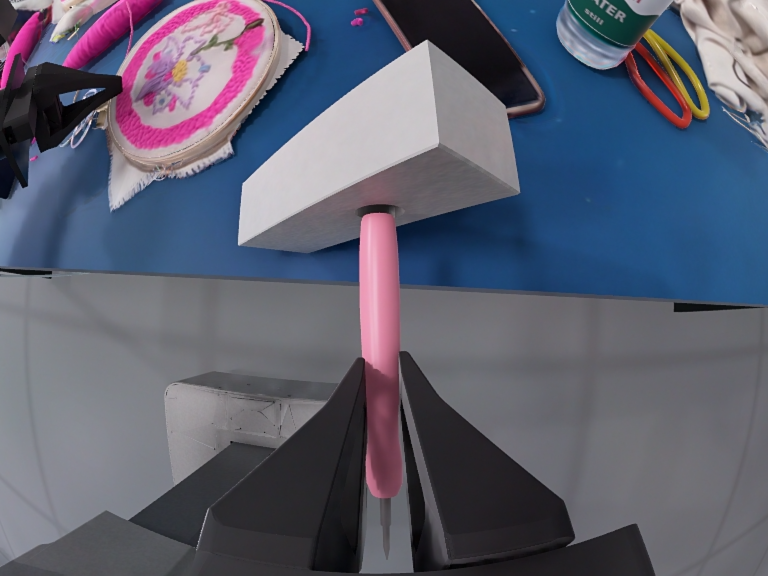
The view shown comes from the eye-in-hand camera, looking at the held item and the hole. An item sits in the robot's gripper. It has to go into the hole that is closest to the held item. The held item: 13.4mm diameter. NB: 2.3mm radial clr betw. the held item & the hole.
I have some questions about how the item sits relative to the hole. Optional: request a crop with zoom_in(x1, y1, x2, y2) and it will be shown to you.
zoom_in(290, 120, 540, 370)
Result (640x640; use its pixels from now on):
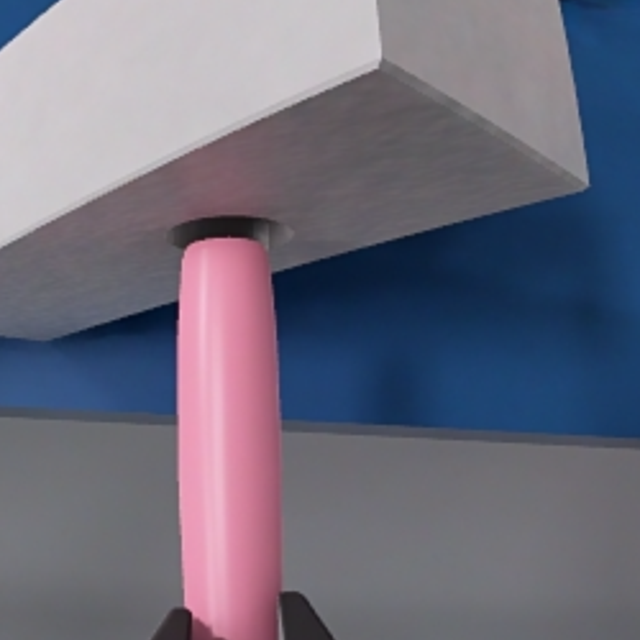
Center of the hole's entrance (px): (229, 236)
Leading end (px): (225, 248)
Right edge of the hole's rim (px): (293, 235)
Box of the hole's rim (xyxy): [165, 215, 293, 254]
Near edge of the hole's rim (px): (229, 215)
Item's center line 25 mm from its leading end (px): (229, 433)
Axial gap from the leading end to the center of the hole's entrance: 3.2 mm
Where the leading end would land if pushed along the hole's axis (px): (225, 226)
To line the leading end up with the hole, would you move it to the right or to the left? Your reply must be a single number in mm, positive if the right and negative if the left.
0.6
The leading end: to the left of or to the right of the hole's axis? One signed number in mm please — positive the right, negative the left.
-0.6
